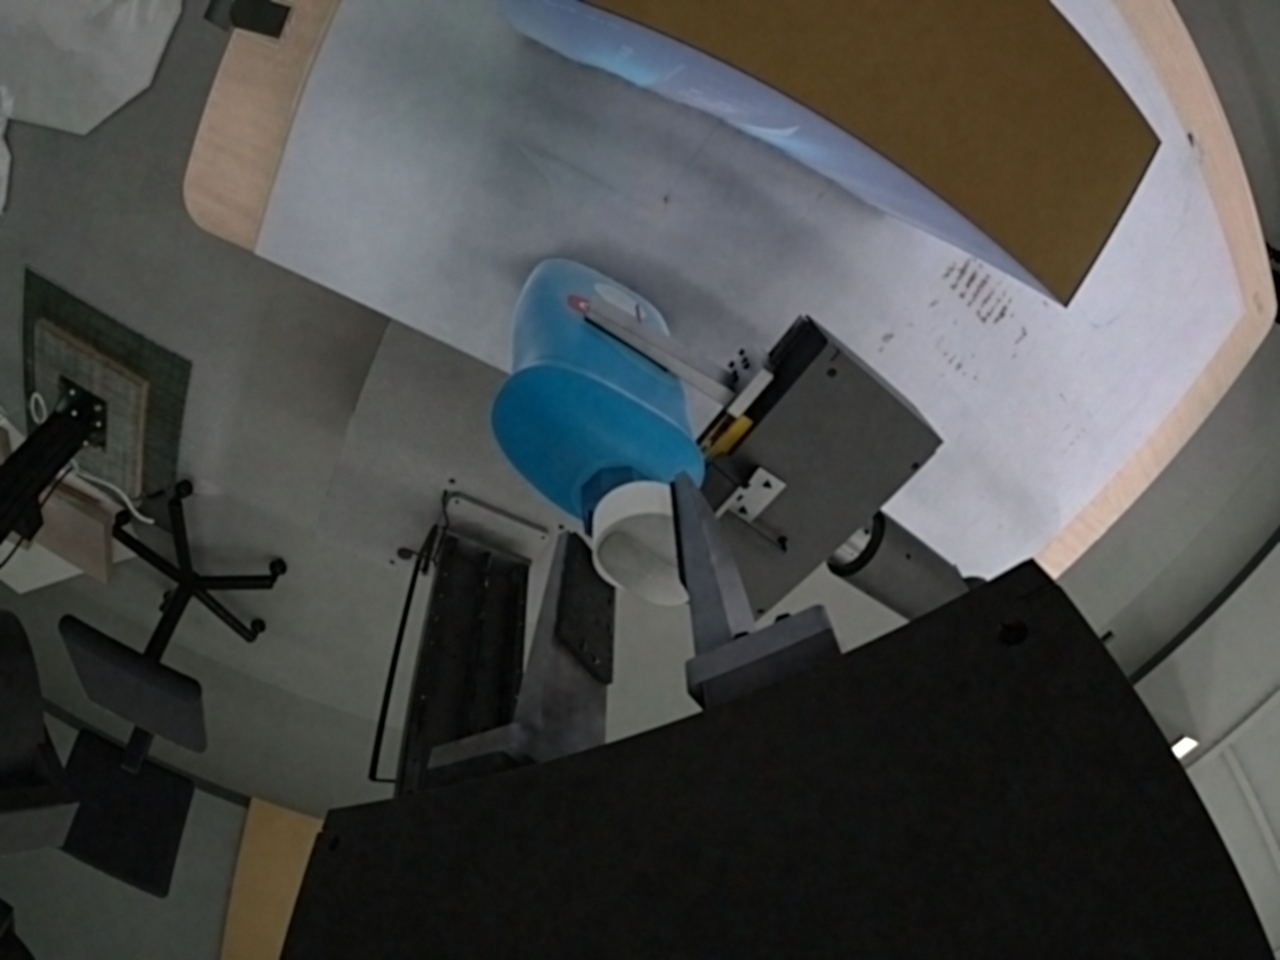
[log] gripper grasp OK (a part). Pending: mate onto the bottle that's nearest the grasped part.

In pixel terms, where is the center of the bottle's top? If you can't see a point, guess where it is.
(620, 519)
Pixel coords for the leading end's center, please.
(642, 521)
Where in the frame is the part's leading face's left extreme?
(593, 526)
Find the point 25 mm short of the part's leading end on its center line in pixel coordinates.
(649, 577)
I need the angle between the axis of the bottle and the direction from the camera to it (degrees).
42 deg
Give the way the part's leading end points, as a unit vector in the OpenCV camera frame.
[-0.08, -0.60, 0.80]
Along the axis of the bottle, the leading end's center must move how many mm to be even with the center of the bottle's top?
4.3 mm
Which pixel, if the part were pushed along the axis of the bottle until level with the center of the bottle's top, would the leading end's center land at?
(641, 512)
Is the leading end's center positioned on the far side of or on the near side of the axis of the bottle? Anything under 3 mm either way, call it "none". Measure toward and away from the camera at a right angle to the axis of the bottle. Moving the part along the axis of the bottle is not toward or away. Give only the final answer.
none
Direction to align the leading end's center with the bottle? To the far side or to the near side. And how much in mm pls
far side, 2.2 mm
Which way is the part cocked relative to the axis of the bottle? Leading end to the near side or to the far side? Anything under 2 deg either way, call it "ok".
ok
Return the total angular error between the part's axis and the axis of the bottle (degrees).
1 deg
